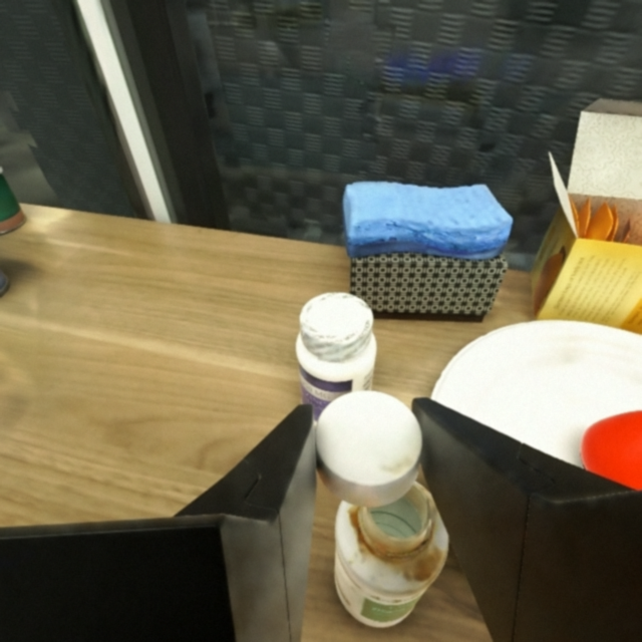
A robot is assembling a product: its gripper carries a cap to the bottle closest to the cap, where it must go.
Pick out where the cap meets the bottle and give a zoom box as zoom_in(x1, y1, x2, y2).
zoom_in(230, 360, 490, 620)
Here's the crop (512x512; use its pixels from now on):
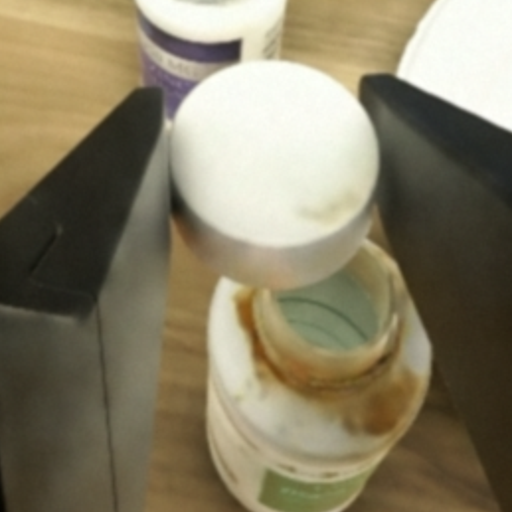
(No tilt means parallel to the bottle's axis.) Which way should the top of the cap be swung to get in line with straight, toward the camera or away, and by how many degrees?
Toward the camera, 3°
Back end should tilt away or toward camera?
toward
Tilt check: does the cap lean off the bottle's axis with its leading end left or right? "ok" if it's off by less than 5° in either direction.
ok
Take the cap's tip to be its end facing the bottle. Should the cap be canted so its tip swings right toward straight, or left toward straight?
Left
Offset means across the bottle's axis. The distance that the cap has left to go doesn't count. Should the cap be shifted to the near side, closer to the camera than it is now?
No
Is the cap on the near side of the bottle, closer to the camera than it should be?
Yes
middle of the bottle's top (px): (331, 288)
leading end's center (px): (269, 188)
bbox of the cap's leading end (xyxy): [168, 102, 373, 291]
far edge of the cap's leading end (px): (291, 105)
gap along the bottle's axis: 40.8 mm
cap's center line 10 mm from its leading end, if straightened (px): (274, 150)
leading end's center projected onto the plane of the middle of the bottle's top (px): (255, 299)
